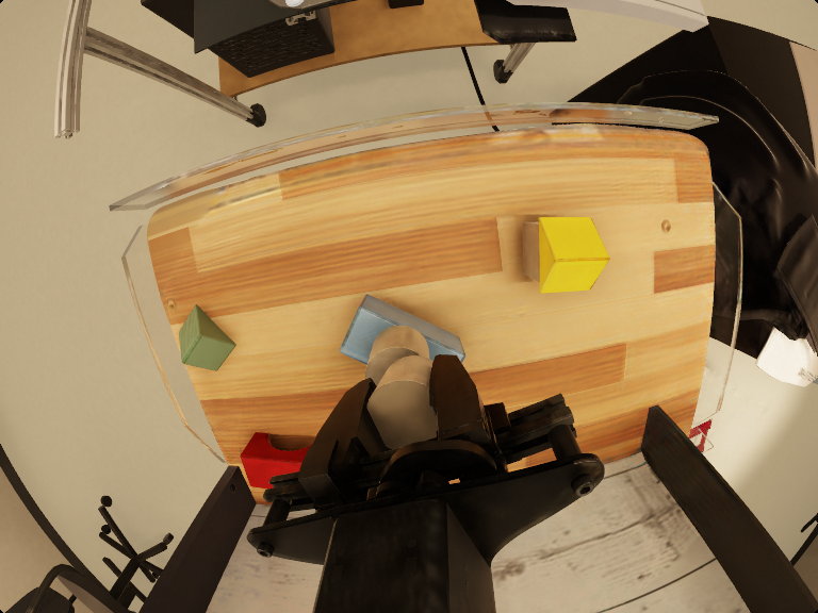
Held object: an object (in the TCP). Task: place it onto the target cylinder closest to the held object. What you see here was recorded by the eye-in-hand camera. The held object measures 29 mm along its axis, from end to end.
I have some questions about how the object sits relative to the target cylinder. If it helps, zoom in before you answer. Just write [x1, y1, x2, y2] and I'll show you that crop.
[300, 300, 470, 470]
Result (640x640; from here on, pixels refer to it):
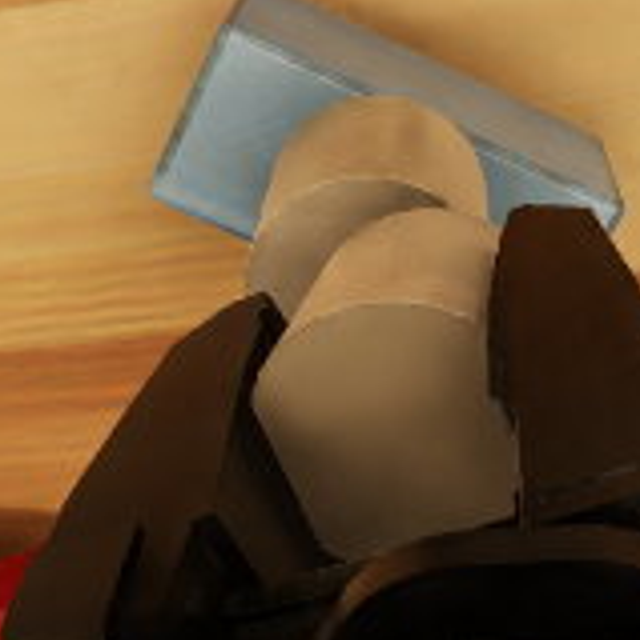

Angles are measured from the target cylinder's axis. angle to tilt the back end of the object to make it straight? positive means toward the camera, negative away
-7°

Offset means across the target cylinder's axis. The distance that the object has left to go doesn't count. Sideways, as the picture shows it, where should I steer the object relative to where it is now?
Further left

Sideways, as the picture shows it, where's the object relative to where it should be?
Too far right

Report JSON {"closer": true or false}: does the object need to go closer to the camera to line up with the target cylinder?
{"closer": true}

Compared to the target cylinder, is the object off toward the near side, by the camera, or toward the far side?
Toward the far side, 1.4 mm.

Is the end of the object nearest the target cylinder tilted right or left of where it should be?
right

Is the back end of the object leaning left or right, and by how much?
Left, 7°
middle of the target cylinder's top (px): [368, 292]
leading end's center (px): [437, 329]
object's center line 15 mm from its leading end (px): [419, 383]
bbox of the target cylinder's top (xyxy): [243, 177, 494, 397]
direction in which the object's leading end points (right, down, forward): [0.14, -0.14, 0.98]
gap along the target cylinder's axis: 5.6 mm
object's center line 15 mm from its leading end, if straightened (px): [438, 399]
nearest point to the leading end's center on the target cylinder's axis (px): [366, 315]
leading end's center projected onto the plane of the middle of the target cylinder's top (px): [437, 305]
